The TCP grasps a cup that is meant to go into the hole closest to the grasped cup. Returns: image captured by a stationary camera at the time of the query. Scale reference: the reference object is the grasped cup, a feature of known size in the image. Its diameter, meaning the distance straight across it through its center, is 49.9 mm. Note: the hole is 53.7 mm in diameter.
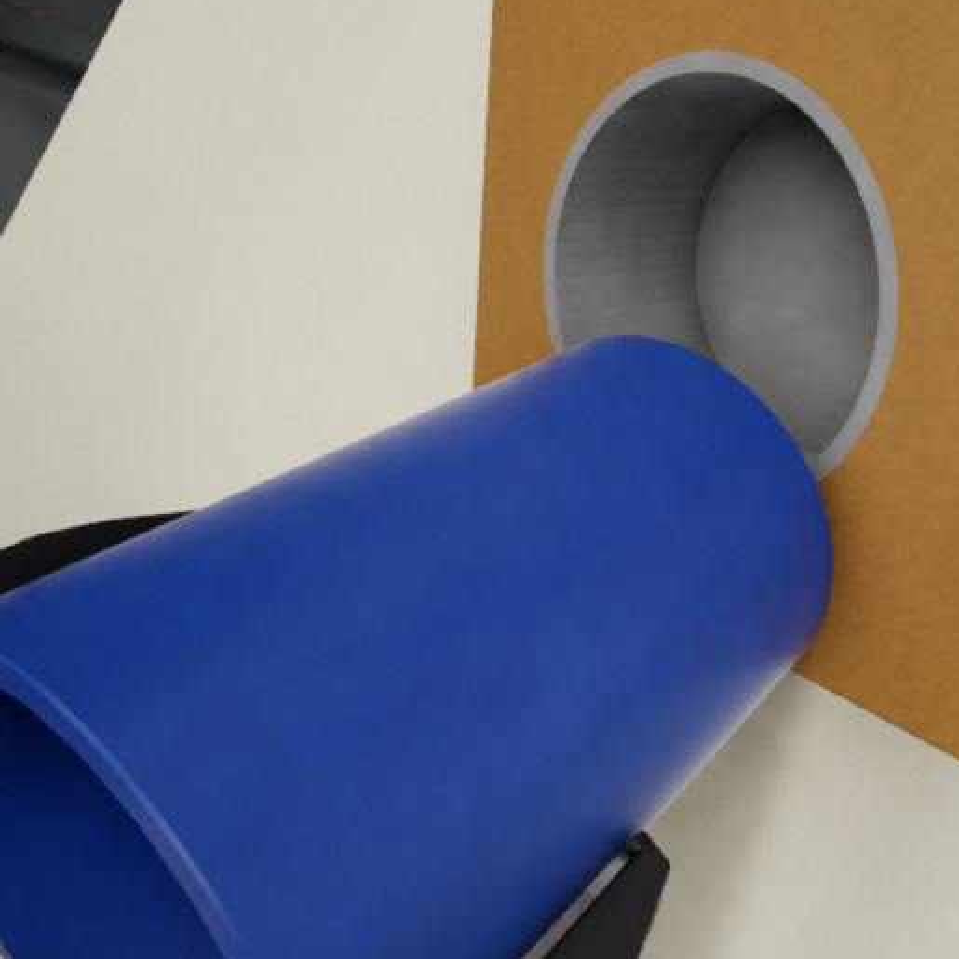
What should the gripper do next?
Swing the cup's tail end 11 deg up in the image and 4 deg farther from the camera, pivoting on its leading end. Move the cup 28 mm up in the image and 10 mm closer to the camera. Then guide it straight in.

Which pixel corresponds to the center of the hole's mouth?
(696, 292)

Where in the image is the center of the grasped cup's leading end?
(659, 520)

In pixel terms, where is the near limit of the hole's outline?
(872, 232)

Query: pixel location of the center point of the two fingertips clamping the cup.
(442, 669)

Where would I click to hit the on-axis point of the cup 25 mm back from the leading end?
(532, 612)

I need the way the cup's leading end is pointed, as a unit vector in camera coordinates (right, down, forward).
[0.52, -0.33, 0.79]

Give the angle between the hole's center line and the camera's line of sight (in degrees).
40

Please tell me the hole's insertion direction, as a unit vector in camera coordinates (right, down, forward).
[0.63, -0.17, 0.76]

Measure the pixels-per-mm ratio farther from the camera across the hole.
6.0

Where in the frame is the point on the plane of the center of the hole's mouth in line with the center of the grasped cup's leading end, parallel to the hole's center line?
(691, 508)
